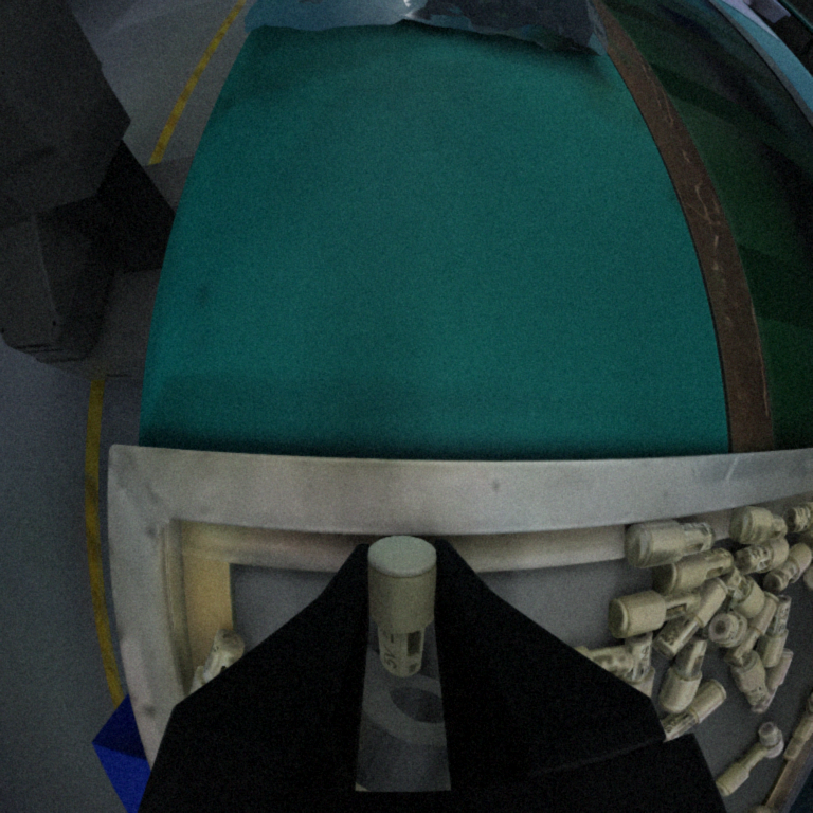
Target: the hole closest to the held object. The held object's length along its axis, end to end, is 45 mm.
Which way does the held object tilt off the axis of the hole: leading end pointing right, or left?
right
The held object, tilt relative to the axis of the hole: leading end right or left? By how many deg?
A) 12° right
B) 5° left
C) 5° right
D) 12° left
A
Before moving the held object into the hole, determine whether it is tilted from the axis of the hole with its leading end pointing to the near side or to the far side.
far side
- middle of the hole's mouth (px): (420, 704)
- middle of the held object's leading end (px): (400, 662)
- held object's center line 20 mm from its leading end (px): (401, 618)
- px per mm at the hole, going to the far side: 1.4
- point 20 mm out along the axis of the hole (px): (441, 657)
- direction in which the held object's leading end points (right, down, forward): [-0.02, 0.98, 0.19]
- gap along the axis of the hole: 14.0 mm
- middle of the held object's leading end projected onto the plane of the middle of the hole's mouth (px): (386, 694)
